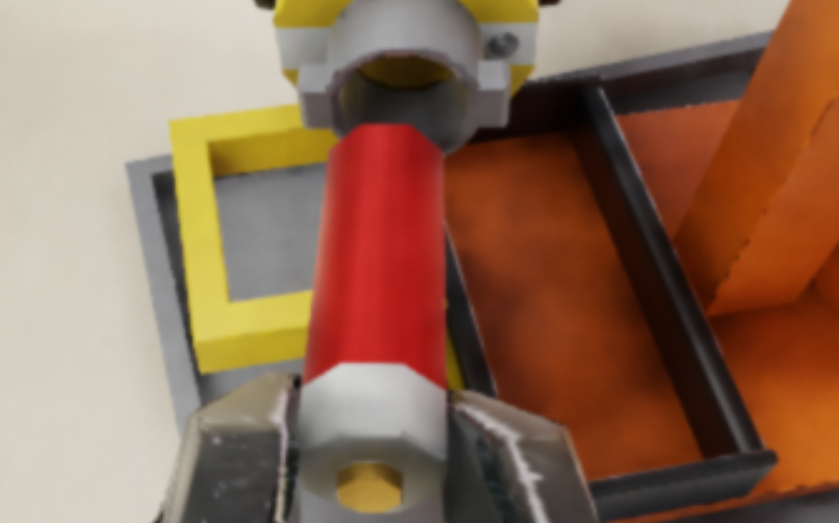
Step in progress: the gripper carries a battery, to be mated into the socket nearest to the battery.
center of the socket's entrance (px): [403, 109]
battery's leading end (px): [386, 164]
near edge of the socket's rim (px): [406, 56]
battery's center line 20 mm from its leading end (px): [380, 285]
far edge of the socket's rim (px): [400, 157]
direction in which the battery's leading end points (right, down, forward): [0.06, -0.71, 0.70]
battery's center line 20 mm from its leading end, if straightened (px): [379, 294]
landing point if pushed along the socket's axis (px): [387, 137]
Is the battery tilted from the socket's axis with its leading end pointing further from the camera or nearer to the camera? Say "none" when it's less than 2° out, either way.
further
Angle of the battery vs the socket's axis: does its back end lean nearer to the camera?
yes
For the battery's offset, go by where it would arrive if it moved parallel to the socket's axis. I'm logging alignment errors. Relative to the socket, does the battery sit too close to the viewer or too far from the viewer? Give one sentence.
It sits too far from the viewer.
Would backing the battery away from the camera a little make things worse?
Yes
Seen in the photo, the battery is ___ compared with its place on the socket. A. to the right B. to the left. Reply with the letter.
B
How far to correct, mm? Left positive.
-1.8 mm
